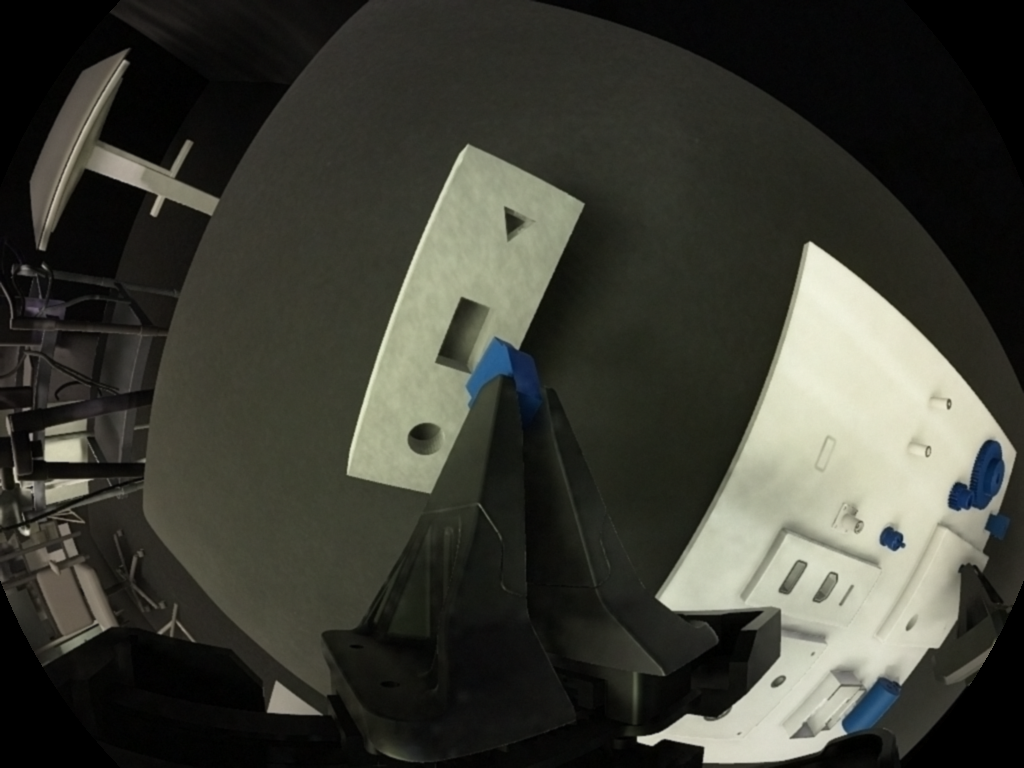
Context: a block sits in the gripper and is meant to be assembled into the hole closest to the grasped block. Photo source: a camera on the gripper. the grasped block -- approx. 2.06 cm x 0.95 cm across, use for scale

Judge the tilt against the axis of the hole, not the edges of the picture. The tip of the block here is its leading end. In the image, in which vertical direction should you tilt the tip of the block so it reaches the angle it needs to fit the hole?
Down
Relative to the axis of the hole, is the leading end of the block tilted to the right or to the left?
Left
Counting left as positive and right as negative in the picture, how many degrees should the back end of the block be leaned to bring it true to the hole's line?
5°
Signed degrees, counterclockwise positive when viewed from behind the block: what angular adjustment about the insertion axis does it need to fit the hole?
+6
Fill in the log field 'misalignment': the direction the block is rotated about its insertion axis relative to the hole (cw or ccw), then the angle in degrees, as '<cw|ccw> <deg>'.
cw 6
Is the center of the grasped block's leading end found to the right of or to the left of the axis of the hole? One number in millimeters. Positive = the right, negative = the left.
+1.3
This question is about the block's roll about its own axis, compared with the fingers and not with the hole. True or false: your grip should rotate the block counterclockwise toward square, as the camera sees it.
True
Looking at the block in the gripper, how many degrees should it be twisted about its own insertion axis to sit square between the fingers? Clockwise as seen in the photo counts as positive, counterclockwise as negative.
-5°
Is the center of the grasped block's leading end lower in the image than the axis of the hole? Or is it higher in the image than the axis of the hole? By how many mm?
Lower, 0.9 mm
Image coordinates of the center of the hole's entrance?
x=466, y=336
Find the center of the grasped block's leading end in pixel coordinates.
x=488, y=365
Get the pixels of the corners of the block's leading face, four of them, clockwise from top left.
x=494, y=336, x=511, y=344, x=482, y=392, x=465, y=386
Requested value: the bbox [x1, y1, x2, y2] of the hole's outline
[434, 296, 499, 374]
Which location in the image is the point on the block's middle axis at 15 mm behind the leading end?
x=505, y=390
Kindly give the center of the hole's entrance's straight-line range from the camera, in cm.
14.1 cm
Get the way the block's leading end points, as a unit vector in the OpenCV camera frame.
[-0.37, -0.49, 0.79]
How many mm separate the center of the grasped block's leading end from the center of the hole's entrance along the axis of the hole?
28.8 mm
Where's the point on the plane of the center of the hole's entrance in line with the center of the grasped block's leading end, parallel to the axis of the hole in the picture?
x=470, y=338
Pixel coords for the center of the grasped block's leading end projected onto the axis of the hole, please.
x=483, y=363
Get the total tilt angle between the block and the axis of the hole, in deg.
9°
